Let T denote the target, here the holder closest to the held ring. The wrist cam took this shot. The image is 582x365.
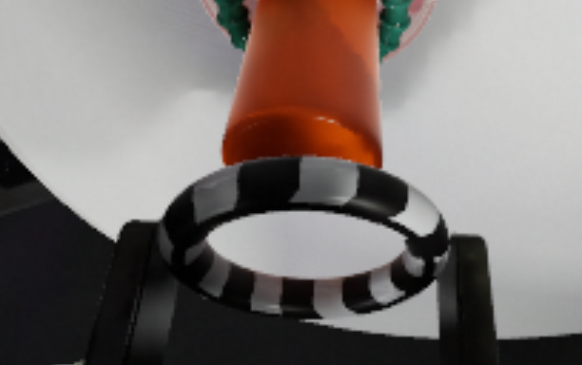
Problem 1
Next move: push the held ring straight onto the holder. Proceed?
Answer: Not yet. Move the held ring 3 mm left and 4 mm away from the camera. Then slide it straight on.
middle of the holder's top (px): (302, 169)
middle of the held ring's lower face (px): (310, 229)
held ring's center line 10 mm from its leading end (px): (307, 271)
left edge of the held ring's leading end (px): (176, 221)
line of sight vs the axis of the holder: 54°
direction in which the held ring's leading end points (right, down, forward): [-0.02, -0.76, 0.64]
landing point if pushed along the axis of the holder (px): (316, 159)
